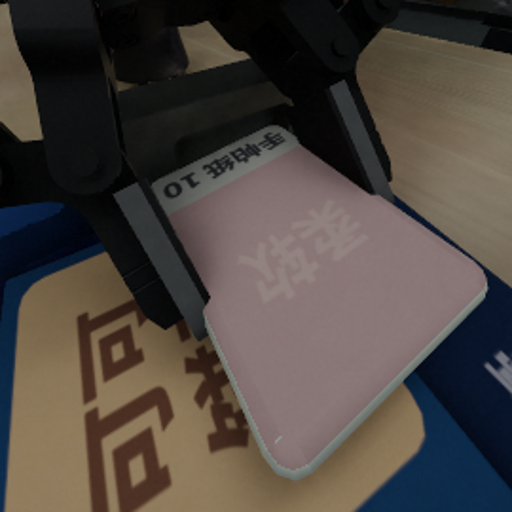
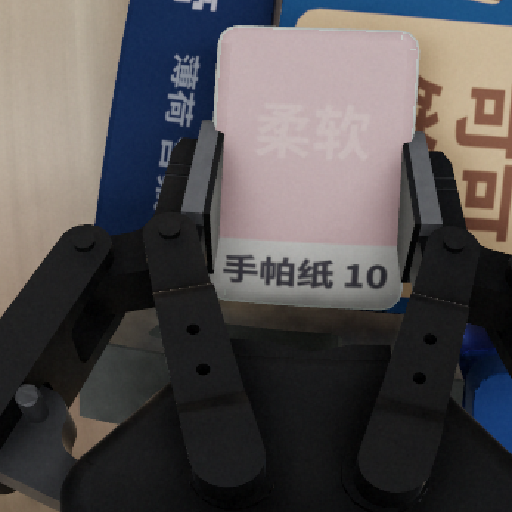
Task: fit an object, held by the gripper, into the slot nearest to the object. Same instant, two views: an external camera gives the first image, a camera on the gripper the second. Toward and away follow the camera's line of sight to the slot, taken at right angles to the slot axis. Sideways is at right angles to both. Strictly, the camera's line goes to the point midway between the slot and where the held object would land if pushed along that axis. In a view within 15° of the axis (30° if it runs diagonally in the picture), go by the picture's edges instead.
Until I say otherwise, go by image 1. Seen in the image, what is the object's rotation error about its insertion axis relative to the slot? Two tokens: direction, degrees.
anticlockwise 7.4
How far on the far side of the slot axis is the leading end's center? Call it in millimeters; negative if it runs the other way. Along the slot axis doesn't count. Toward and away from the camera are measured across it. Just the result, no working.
-9.5
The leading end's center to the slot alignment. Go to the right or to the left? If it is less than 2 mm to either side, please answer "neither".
Right
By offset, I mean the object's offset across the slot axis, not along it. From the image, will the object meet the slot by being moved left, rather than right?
No
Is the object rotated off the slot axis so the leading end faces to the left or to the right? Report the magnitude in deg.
Right, 0.8°
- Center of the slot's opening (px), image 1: (238, 143)
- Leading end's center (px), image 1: (219, 170)
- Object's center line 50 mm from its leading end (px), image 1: (307, 281)
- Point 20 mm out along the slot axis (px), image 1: (264, 169)
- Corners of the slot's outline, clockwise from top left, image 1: (172, 140), (291, 100), (287, 146), (183, 188)
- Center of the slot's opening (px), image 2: (246, 337)
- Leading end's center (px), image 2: (302, 301)
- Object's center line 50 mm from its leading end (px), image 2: (314, 124)
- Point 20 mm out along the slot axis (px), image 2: (250, 271)
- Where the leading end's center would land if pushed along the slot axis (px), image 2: (299, 345)
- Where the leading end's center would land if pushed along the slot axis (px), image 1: (204, 151)
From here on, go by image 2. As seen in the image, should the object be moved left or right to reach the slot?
Left
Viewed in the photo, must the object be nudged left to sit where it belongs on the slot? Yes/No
Yes
